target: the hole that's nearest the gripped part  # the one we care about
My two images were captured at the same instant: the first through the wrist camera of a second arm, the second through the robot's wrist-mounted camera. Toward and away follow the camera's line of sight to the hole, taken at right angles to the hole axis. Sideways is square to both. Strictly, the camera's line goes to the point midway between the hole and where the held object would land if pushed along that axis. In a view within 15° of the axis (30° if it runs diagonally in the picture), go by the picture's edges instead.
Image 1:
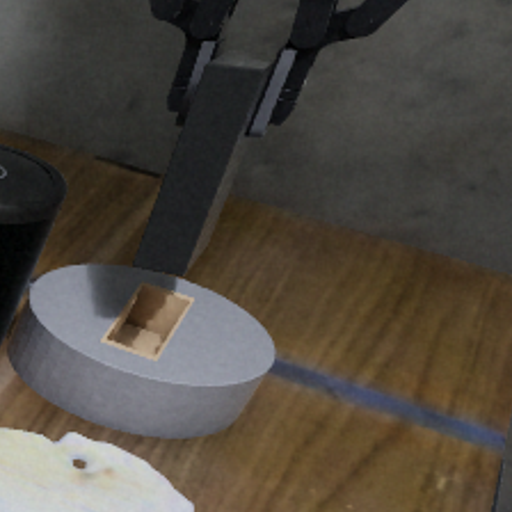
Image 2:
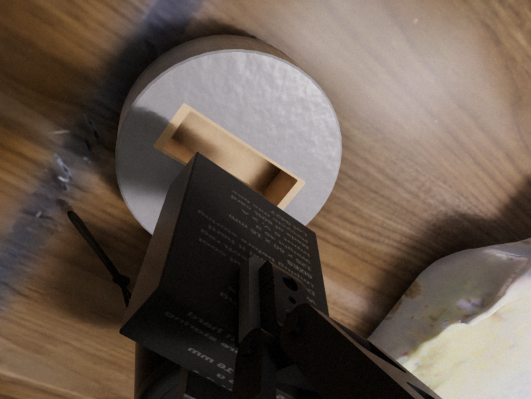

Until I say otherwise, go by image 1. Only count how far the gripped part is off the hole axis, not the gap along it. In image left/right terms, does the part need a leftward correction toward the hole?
No
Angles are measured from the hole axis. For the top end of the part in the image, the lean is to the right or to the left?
left
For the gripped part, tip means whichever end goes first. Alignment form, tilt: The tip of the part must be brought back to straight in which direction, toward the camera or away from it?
The tip must be brought back 9.6° away from the camera.
